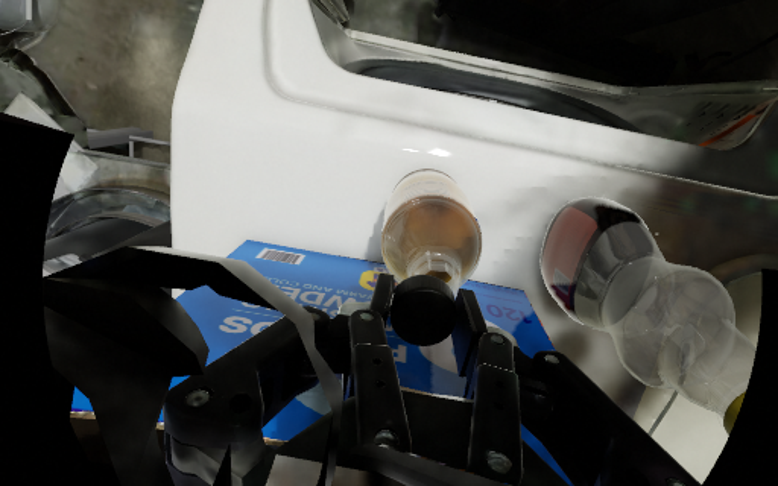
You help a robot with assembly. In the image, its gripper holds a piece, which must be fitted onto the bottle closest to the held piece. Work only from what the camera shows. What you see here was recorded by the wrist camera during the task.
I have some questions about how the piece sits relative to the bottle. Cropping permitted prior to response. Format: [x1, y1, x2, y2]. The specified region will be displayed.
[360, 230, 520, 390]
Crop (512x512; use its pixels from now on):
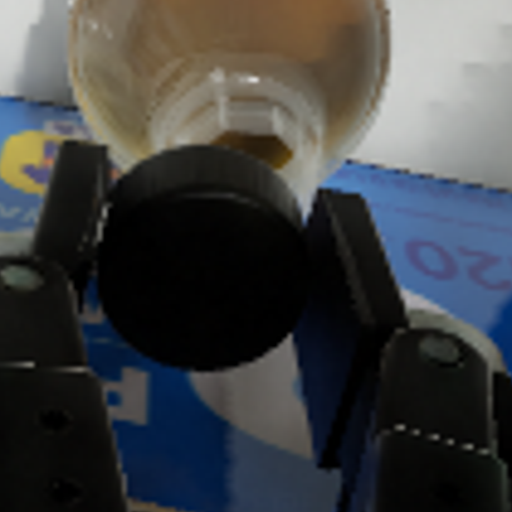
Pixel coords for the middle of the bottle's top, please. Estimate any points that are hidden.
[245, 189]
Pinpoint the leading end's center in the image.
[199, 238]
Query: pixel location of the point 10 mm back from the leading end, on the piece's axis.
[202, 272]
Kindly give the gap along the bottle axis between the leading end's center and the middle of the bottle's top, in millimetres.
26
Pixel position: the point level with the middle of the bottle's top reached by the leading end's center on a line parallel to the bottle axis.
[197, 163]
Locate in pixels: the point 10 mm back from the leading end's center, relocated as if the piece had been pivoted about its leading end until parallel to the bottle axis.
[201, 272]
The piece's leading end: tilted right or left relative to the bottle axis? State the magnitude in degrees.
1.4 deg left
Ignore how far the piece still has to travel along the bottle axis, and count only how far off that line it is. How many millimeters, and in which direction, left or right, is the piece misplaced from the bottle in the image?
7 mm, left
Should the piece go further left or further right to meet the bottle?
right
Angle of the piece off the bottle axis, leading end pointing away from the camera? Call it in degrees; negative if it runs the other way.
+0.2
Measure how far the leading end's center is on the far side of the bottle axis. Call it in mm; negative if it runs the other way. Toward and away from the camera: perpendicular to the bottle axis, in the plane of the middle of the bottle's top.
-5
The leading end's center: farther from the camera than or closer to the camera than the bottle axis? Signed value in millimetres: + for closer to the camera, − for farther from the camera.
+5
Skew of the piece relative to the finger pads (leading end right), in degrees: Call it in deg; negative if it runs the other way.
-1.2
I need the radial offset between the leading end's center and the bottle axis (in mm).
9
